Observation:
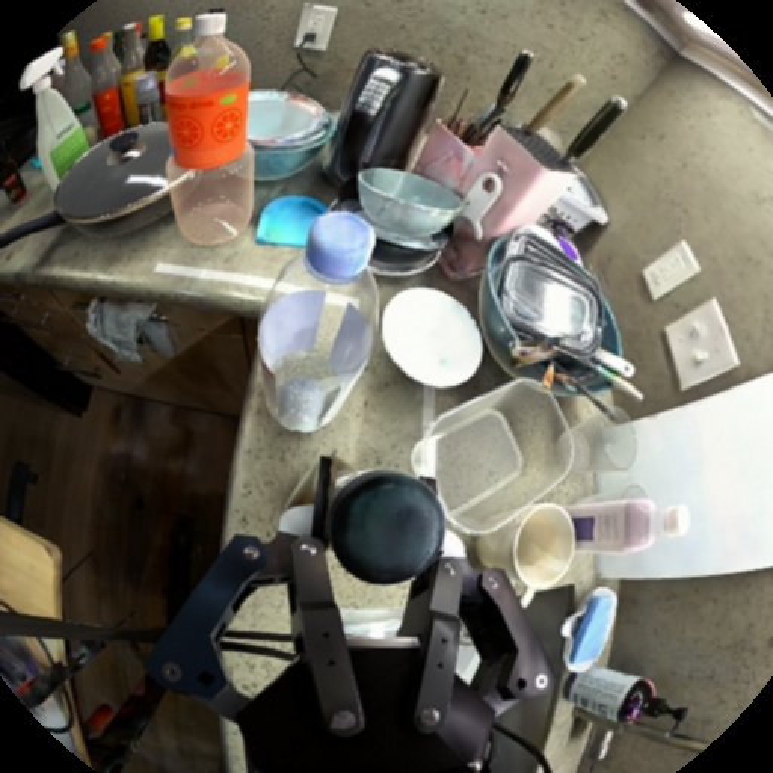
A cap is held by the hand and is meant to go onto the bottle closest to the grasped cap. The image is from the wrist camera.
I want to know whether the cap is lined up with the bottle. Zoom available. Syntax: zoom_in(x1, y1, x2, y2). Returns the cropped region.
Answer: zoom_in(250, 420, 460, 630)
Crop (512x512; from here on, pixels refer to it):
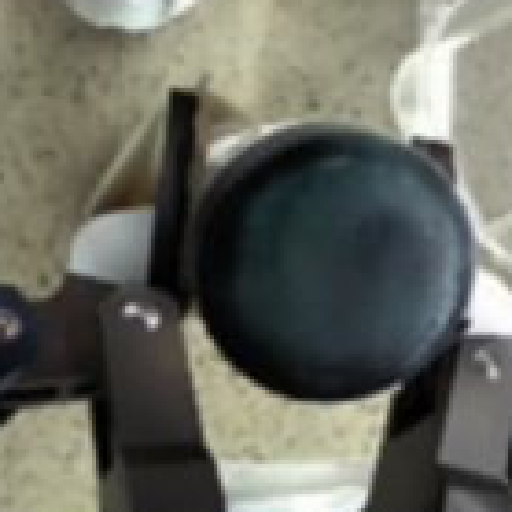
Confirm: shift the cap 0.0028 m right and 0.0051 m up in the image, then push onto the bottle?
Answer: Not yet. Tilt the cap's rear end 3 degrees right and 13 degrees up in the image, pivoting on its leading end. Then make that move, and push it straight on.
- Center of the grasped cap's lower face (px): (320, 249)
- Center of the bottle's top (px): (299, 215)
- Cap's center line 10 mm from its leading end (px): (336, 267)
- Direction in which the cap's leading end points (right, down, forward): [-0.24, 0.12, 0.96]
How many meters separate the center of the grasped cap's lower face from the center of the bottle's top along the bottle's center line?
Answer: Unclear when looking along the axis: probably 0.0170 to 0.0330 m. A side view would settle it.
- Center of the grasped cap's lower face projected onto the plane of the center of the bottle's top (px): (283, 242)
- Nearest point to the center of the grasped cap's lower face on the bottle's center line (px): (337, 217)
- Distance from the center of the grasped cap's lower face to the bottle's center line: 0.0058 m
